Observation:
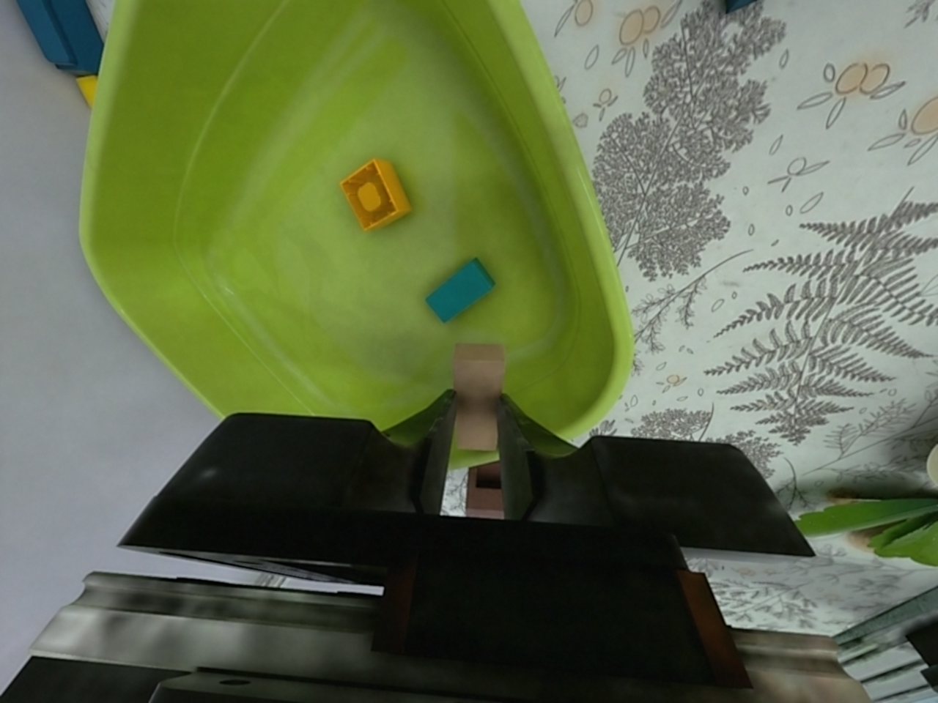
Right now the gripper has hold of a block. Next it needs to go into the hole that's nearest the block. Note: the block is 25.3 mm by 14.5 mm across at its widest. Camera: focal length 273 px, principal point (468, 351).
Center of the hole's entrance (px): (491, 478)
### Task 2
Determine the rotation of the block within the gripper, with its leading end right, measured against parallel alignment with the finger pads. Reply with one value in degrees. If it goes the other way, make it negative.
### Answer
0
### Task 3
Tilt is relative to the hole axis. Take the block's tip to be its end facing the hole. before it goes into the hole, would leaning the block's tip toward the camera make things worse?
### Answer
yes
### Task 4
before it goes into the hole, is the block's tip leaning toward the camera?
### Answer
yes
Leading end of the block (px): (476, 440)
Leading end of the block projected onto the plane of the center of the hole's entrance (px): (478, 480)
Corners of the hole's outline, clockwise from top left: (475, 467), (507, 469), (507, 489), (474, 487)
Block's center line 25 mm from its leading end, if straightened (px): (475, 420)
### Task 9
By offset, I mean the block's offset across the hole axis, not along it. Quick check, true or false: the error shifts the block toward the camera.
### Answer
True
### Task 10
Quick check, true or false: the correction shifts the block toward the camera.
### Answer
False
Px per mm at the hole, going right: 1.2
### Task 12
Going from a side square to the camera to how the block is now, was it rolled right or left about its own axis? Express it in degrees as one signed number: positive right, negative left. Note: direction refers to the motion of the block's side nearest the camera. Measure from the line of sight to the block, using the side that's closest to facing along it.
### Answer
0
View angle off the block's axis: 34 deg
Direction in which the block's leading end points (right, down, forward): [0.00, 0.78, 0.62]
